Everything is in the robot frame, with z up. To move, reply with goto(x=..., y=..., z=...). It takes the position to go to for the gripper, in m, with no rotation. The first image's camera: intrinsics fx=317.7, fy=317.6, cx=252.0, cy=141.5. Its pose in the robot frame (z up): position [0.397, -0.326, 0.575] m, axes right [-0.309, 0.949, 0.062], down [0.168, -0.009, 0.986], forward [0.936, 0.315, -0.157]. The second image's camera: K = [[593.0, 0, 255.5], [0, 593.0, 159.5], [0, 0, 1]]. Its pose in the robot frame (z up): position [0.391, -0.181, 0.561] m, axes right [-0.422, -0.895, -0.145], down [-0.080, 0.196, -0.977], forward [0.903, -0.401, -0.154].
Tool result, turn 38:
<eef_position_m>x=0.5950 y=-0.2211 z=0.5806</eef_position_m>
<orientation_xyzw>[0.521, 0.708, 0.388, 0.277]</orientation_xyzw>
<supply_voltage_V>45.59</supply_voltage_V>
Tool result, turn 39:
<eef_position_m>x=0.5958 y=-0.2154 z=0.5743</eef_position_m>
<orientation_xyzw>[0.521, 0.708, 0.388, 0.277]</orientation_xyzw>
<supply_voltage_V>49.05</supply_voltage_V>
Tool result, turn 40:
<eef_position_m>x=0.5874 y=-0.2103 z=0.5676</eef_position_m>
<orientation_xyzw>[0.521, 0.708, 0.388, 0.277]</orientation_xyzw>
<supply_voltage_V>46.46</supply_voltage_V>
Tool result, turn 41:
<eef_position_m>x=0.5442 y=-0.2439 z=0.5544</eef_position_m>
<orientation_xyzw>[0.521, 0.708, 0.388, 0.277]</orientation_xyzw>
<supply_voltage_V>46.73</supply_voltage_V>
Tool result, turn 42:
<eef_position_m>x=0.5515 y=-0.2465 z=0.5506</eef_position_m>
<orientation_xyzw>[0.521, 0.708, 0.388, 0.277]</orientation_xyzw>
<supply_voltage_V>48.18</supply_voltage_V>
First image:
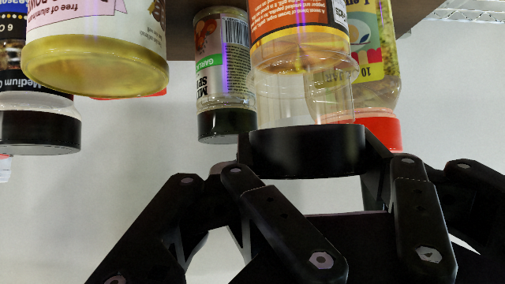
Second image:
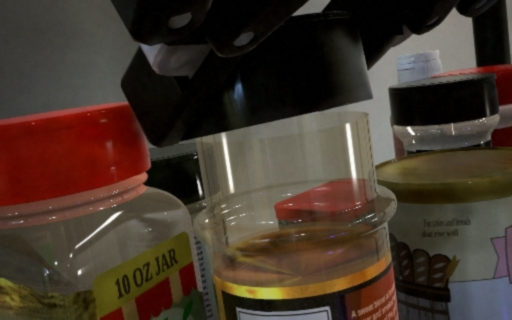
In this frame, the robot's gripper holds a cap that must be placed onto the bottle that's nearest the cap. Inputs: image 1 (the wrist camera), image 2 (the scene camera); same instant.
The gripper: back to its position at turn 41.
goto(x=0.5442, y=-0.2439, z=0.5544)
